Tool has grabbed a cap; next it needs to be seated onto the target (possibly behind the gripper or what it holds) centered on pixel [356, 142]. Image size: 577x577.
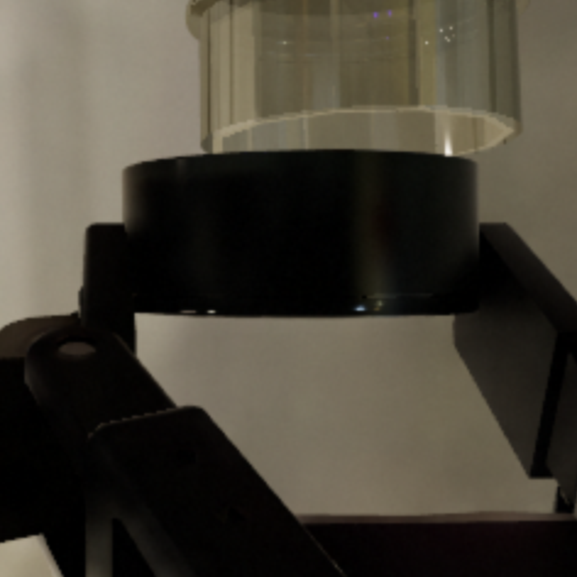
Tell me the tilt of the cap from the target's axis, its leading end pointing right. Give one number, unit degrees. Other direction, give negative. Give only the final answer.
1
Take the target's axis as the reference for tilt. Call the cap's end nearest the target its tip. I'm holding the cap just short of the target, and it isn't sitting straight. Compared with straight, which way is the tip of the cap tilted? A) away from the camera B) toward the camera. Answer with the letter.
B
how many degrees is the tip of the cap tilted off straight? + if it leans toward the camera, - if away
+4°
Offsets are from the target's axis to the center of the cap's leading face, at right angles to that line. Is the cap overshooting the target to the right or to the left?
left
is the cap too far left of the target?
yes
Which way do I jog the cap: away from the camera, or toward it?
away
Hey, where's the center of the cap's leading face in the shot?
(295, 168)
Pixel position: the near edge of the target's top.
(360, 108)
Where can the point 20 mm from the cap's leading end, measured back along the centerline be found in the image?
(296, 297)
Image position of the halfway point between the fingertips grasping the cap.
(290, 275)
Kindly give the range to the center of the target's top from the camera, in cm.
17.9 cm
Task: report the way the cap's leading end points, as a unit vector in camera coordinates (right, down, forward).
[0.00, -1.00, 0.02]
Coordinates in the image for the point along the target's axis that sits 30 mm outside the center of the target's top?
(362, 327)
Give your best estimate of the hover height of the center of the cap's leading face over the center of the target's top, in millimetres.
5.5 mm
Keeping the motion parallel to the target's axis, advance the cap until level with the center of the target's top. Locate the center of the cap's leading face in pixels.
(294, 133)
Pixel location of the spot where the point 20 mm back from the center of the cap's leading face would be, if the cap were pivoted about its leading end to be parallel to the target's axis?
(298, 297)
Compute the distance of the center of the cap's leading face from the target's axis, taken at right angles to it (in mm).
13.2 mm
